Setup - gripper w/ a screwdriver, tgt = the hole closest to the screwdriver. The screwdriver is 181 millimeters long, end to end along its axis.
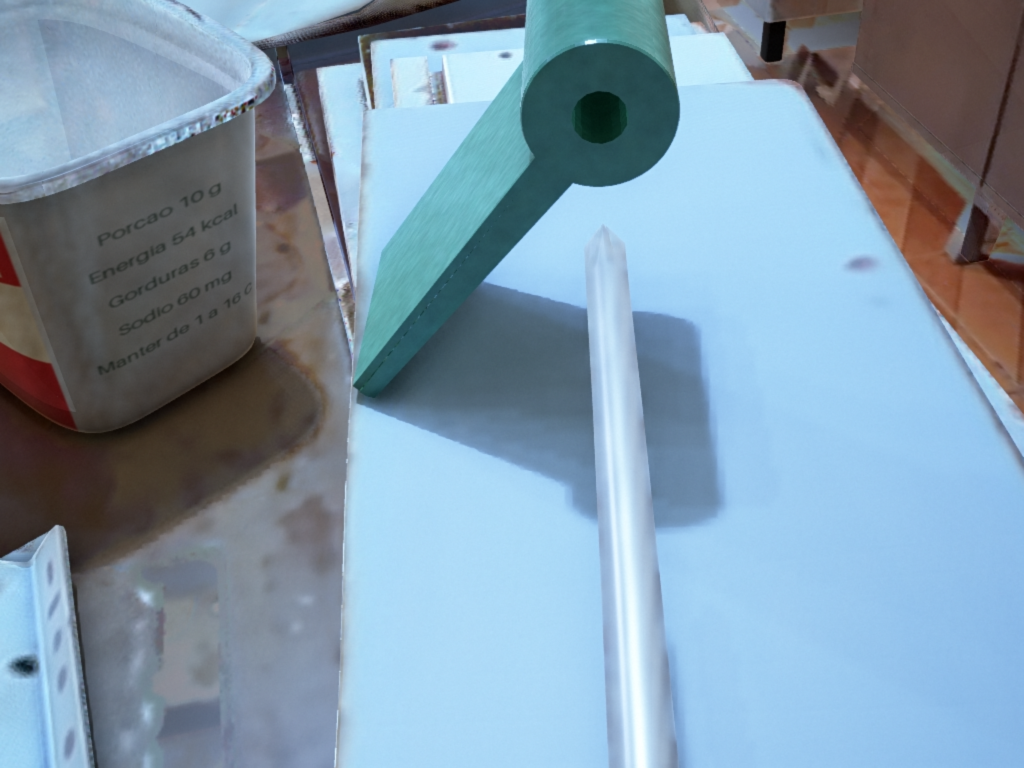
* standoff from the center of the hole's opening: 22.6 mm

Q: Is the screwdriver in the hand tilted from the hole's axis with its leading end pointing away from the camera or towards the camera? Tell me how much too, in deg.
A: away, 2°

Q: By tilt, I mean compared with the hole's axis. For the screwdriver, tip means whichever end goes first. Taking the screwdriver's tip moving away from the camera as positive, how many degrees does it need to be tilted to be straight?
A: -2°
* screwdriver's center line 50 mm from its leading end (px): (622, 502)
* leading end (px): (603, 226)

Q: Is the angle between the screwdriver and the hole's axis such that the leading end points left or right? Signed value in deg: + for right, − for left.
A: -1
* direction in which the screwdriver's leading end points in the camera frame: [0.03, -0.60, 0.80]
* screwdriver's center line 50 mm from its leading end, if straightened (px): (617, 520)

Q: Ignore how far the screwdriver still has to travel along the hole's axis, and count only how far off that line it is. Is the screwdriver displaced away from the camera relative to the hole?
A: Yes

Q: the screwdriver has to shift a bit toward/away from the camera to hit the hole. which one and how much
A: toward, 3.2 mm
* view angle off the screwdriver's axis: 29°
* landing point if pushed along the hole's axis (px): (598, 139)
